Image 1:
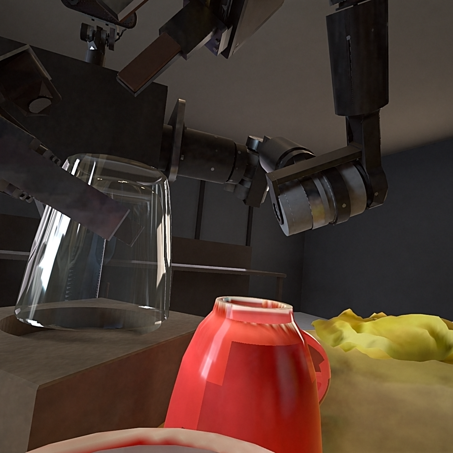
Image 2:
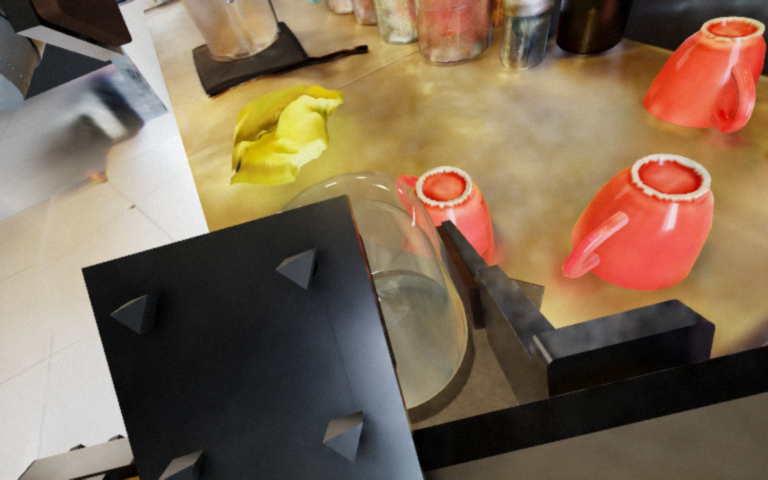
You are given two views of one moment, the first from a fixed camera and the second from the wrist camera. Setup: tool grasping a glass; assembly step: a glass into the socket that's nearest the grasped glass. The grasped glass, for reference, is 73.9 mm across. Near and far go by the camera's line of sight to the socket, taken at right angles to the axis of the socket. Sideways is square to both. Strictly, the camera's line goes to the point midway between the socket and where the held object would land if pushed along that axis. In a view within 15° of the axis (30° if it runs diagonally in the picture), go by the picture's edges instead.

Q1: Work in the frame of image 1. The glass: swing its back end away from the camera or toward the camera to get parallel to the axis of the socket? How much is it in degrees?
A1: 1° toward
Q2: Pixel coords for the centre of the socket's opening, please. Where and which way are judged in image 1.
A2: (87, 320)
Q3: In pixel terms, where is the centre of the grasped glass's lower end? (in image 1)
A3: (98, 314)
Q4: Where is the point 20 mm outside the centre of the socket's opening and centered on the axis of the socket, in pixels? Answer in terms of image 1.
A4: (93, 281)
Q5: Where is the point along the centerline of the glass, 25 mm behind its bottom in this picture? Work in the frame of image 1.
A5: (105, 267)
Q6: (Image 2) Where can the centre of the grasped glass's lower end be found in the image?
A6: (390, 330)
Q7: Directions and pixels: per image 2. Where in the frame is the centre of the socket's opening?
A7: (396, 340)
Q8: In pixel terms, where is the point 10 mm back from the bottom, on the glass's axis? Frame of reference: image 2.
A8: (386, 321)
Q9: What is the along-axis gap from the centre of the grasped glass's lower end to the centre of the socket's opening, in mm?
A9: 3.0
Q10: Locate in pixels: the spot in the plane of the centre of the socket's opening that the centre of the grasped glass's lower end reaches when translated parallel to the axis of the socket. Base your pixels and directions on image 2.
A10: (391, 332)
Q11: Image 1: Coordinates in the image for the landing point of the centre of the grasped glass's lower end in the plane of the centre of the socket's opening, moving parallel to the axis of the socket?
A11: (97, 320)
